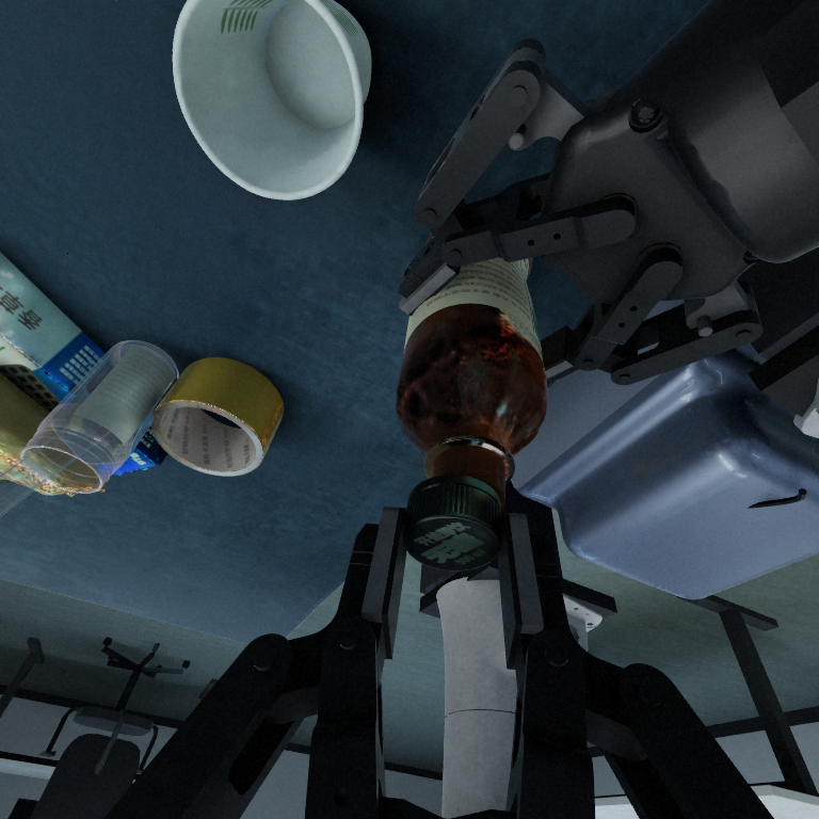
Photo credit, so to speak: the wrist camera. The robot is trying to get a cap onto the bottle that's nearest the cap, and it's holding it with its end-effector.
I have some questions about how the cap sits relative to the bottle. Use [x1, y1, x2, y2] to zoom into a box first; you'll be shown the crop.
[350, 440, 520, 610]
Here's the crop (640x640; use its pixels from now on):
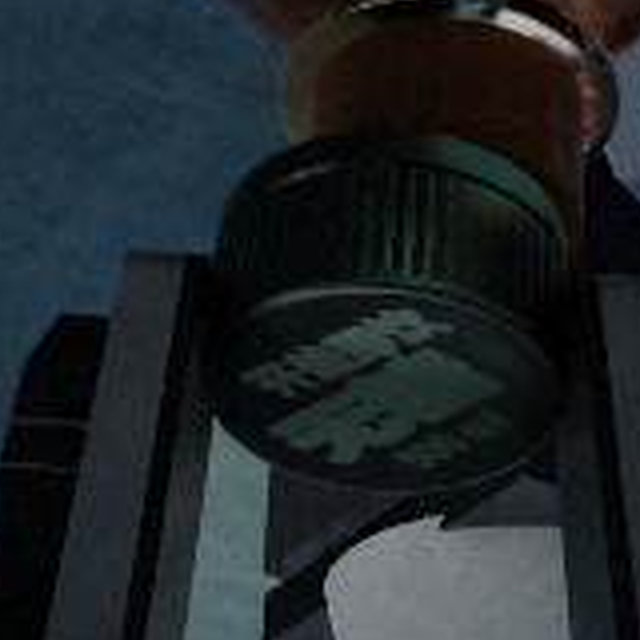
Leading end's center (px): [389, 244]
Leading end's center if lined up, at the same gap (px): [443, 259]

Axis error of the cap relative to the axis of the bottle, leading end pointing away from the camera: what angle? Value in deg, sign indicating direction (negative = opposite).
4

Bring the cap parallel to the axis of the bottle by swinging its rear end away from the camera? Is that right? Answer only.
Yes
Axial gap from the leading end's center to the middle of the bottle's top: 3.2 mm
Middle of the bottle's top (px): [442, 229]

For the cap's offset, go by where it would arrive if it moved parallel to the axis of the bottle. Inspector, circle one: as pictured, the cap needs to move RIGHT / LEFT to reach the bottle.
Right
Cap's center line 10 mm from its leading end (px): [387, 340]

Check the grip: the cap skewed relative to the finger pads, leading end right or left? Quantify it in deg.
0°

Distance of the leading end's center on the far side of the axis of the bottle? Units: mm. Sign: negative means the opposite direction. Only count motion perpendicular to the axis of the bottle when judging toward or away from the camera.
-2.1

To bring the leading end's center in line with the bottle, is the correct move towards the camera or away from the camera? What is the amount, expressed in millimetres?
2.1 mm away
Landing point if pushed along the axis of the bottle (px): [390, 213]
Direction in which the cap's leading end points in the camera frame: [0.09, -0.64, 0.76]
